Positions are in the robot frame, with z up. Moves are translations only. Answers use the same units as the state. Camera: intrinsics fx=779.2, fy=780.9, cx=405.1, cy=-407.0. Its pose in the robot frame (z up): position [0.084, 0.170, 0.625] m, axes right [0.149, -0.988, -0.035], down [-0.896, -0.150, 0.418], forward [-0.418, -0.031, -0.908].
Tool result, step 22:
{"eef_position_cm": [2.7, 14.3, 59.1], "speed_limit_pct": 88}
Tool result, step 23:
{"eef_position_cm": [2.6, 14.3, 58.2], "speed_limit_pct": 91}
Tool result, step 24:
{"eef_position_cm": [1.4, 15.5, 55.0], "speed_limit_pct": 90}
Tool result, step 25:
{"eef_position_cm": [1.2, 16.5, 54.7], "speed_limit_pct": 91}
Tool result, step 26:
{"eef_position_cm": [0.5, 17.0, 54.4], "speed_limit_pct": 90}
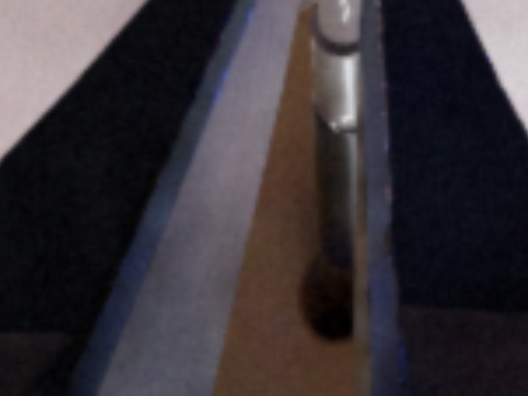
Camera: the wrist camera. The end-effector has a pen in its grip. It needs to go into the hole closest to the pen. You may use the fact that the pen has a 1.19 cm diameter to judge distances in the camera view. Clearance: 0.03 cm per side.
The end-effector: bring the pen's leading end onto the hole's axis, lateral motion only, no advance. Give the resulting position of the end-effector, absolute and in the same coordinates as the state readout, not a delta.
[0.5, 17.2, 55.2]
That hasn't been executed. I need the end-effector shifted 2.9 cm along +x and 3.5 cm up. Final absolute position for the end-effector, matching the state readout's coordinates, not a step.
[3.4, 17.0, 57.9]
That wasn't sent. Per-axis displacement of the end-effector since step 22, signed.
[-2.2, 2.7, -4.7]
